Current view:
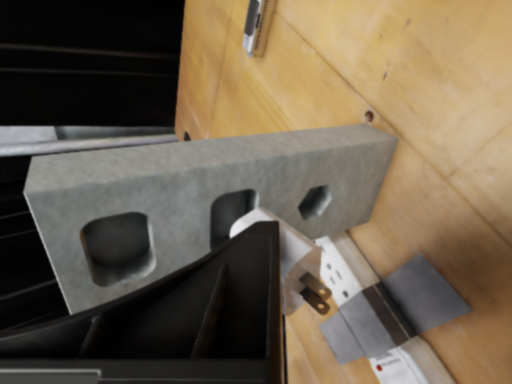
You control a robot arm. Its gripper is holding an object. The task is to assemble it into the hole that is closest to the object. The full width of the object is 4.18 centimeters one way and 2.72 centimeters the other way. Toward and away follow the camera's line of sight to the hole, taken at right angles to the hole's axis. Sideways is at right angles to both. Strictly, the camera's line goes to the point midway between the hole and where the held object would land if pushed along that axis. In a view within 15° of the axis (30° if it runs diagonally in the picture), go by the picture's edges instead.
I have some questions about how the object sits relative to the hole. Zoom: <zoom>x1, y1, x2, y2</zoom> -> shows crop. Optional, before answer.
<zoom>160, 140, 360, 340</zoom>
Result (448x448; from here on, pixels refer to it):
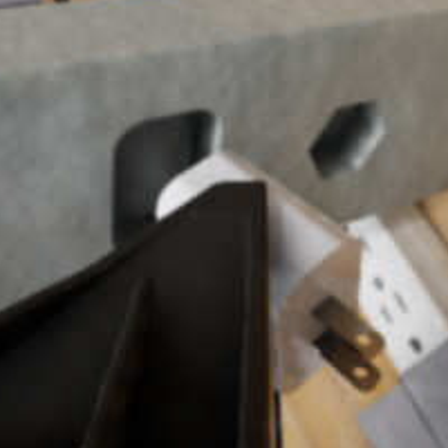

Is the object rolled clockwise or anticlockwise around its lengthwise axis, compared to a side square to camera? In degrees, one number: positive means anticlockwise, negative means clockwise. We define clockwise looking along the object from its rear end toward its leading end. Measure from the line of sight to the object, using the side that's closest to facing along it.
-26

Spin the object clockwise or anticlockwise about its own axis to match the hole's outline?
Clockwise

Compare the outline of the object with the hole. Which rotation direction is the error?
Counterclockwise

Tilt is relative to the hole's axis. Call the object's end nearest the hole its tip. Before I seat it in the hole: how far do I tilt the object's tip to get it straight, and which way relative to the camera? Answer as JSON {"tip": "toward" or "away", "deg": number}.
{"tip": "away", "deg": 5}

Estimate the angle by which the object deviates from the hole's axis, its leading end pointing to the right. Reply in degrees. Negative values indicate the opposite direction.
-10

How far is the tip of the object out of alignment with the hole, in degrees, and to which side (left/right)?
10 degrees, left

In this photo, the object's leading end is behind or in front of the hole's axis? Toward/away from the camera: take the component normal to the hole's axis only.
Behind

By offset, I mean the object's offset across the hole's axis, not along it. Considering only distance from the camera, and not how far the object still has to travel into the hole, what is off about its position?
It is too far from the camera

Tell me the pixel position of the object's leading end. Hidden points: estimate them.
(204, 221)

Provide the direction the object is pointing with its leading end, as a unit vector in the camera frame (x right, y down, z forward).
[-0.64, -0.43, 0.64]

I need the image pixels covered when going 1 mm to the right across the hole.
3.6

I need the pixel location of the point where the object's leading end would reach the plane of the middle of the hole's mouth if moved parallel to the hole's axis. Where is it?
(178, 187)

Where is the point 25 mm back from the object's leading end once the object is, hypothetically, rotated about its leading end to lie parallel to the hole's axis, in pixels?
(253, 286)
